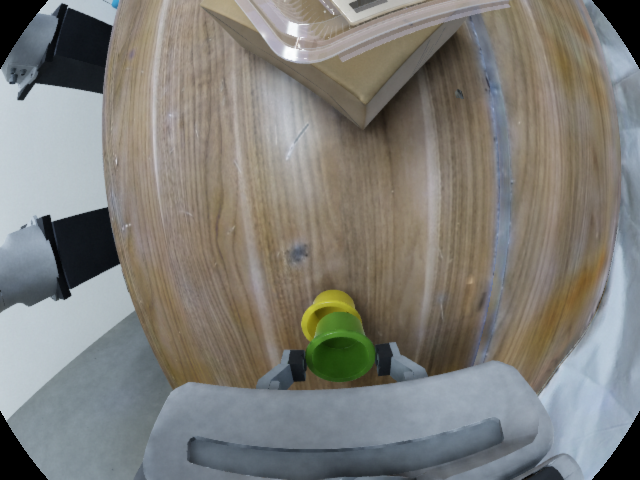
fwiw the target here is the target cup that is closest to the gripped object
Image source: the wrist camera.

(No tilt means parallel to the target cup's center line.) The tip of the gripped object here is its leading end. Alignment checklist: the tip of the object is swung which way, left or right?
left
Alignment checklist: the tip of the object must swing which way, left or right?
right
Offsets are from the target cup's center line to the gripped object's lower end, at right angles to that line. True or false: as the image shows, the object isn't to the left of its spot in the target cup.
True
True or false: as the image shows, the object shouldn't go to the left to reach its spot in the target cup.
False
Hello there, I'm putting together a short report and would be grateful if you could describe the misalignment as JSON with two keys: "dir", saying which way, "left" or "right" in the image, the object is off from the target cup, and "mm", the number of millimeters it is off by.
{"dir": "right", "mm": 7.2}
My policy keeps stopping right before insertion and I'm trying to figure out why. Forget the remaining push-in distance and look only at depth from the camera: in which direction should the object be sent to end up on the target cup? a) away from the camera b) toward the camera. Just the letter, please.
a
